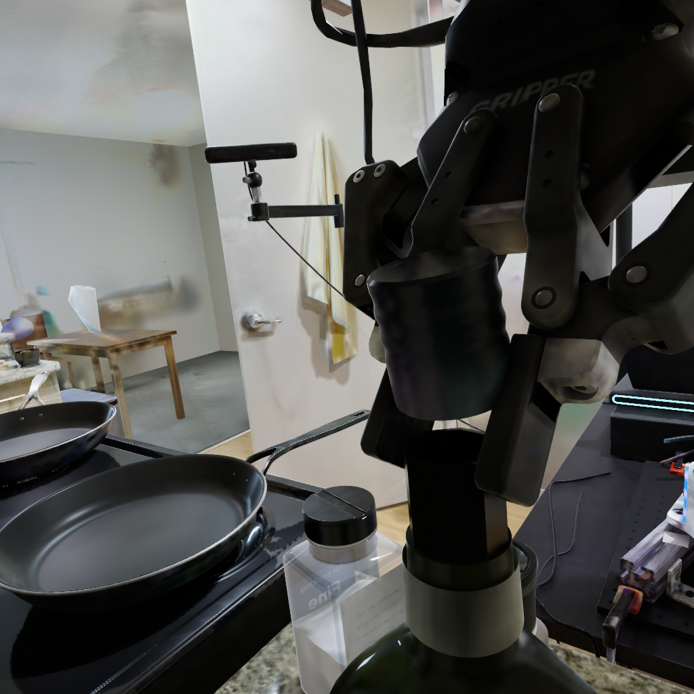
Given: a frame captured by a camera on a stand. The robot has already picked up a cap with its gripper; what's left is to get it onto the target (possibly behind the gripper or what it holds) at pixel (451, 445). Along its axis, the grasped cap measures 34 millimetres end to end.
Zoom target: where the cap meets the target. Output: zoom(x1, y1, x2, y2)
zoom(260, 150, 630, 520)
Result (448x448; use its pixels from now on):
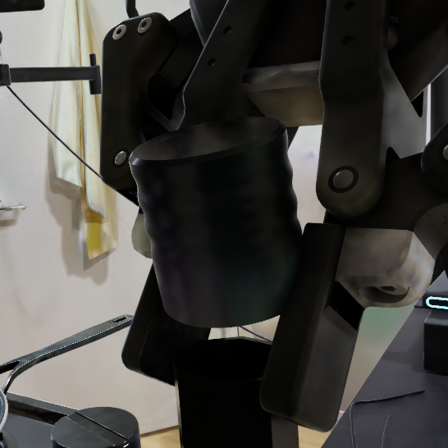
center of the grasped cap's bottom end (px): (234, 291)
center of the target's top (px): (231, 358)
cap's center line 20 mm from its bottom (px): (217, 203)
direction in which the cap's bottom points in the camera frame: [0.24, 0.92, 0.32]
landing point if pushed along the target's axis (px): (238, 350)
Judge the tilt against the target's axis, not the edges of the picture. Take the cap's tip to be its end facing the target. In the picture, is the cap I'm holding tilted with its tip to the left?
No
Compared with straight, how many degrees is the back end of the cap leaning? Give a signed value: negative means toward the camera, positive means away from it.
-9°
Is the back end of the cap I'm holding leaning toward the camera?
Yes.
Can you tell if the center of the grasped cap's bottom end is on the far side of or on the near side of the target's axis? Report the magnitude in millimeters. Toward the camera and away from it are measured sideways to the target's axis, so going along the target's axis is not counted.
4 mm to the far side
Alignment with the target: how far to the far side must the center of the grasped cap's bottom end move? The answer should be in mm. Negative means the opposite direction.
-4
